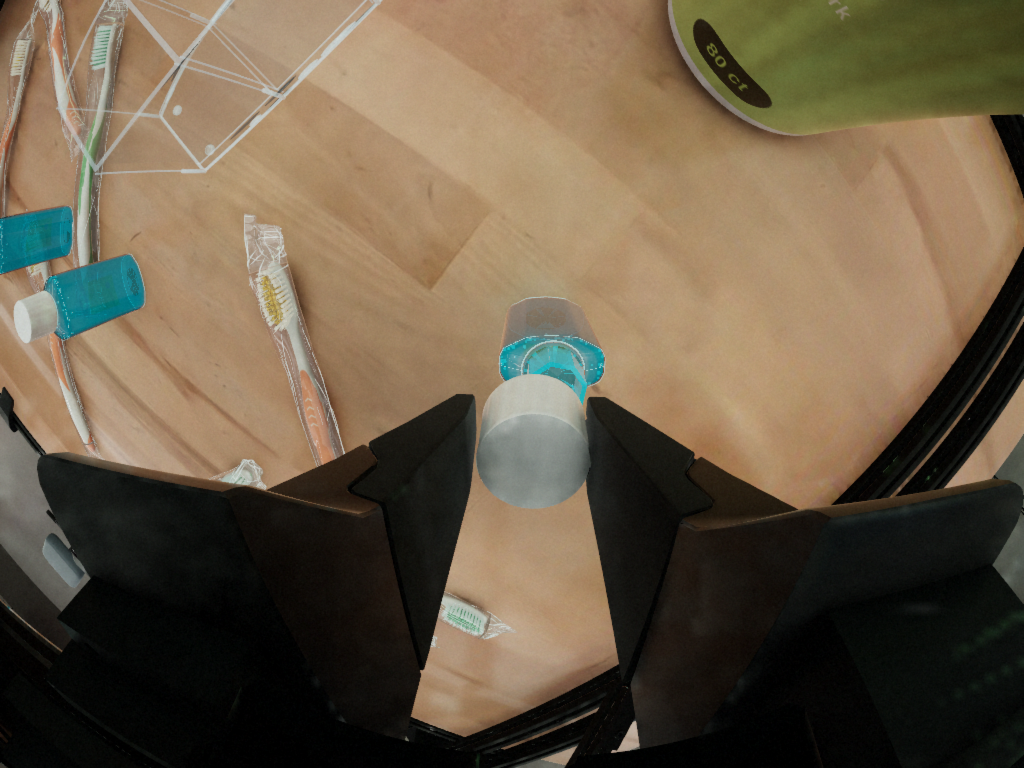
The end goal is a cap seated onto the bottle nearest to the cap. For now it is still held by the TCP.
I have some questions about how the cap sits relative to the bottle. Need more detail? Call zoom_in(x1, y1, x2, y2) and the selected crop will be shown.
zoom_in(420, 310, 610, 500)
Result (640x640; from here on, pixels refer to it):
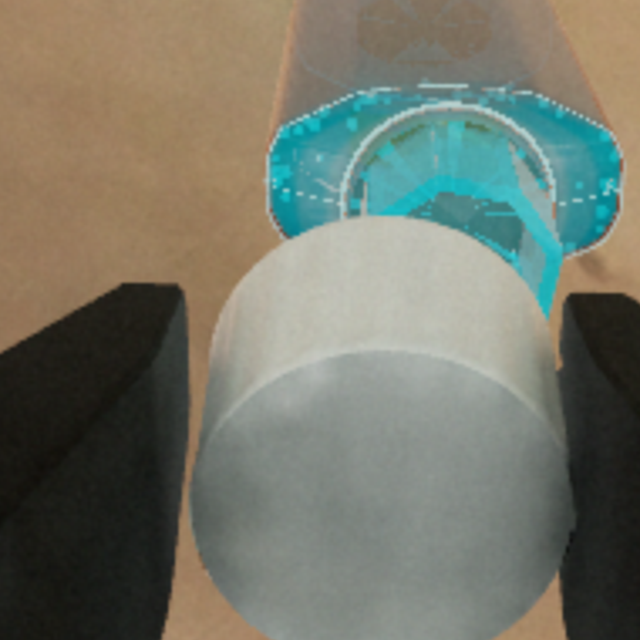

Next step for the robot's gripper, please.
Move the cap 6 mm right and 5 mm farther from the camera. Then guide it straight on.

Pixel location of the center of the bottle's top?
[458, 273]

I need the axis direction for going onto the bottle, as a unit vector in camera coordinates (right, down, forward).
[0.04, -0.38, 0.92]

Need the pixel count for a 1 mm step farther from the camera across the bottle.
10.9

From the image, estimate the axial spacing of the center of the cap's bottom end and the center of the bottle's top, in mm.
27 mm

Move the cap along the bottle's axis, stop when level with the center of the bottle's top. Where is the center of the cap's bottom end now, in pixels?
[379, 224]

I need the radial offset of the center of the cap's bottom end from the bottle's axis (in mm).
8 mm
